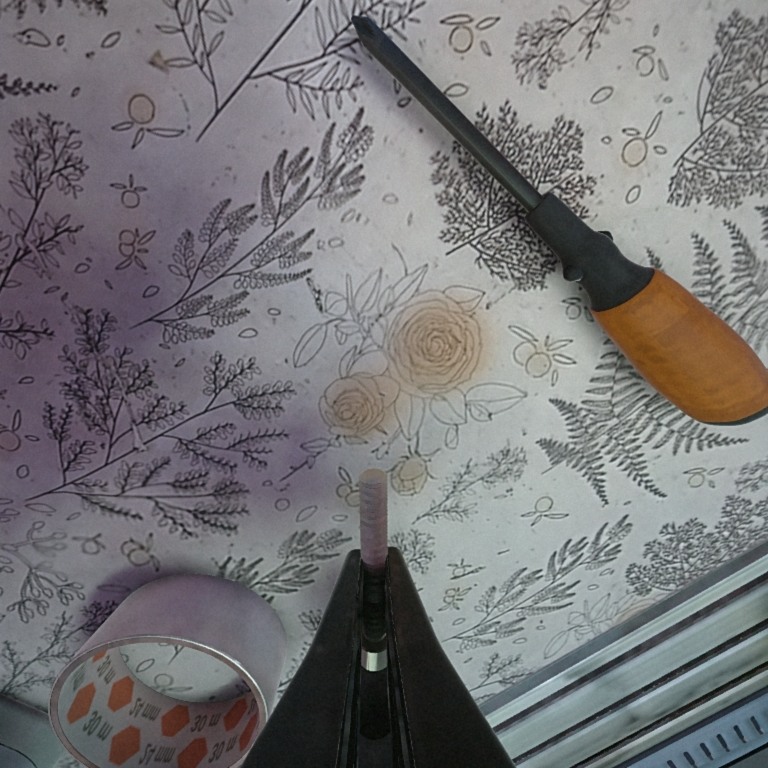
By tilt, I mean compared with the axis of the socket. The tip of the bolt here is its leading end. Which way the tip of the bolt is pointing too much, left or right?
It points too much to the left.
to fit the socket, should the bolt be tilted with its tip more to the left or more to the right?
right
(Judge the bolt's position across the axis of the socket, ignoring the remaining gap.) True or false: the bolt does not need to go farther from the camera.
True
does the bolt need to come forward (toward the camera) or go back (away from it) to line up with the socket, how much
forward, 5.4 mm
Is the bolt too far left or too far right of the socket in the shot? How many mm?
Right, 0.9 mm
